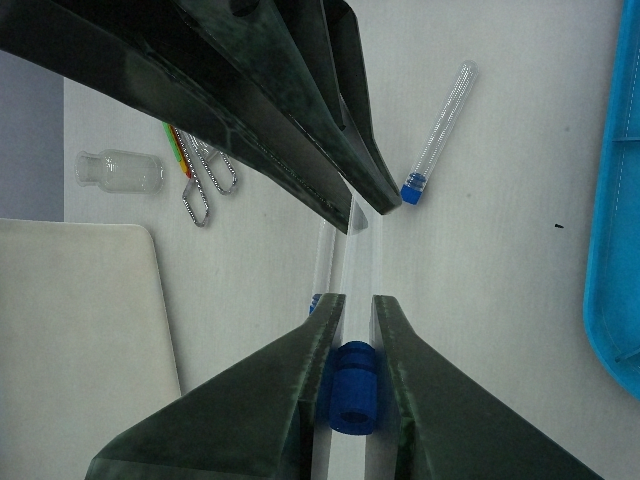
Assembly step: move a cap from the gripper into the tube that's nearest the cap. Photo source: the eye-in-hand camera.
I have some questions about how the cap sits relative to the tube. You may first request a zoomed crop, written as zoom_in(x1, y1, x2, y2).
zoom_in(270, 290, 420, 440)
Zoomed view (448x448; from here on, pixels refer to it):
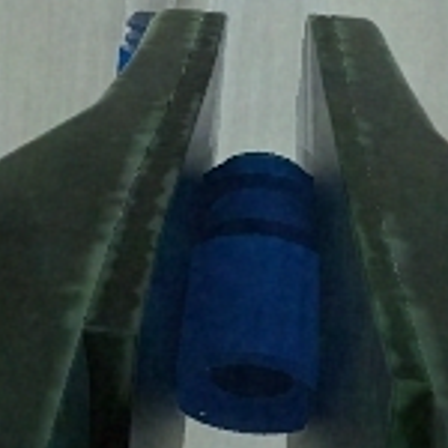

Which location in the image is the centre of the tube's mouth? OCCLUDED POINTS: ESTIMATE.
[260, 176]

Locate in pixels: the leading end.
[261, 180]

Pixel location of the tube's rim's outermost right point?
[324, 182]

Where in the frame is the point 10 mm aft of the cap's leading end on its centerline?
[255, 293]

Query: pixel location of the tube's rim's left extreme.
[196, 170]

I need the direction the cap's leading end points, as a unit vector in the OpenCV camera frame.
[0.11, -0.65, 0.75]

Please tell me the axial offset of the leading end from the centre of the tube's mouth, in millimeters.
0.7

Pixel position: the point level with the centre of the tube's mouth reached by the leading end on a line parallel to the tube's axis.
[261, 173]

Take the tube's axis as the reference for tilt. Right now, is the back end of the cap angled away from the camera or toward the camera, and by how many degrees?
Away from the camera, 5 degrees

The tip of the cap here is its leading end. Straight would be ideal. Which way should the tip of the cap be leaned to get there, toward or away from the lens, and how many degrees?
Away from the lens, 5°

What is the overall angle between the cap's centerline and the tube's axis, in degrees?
5
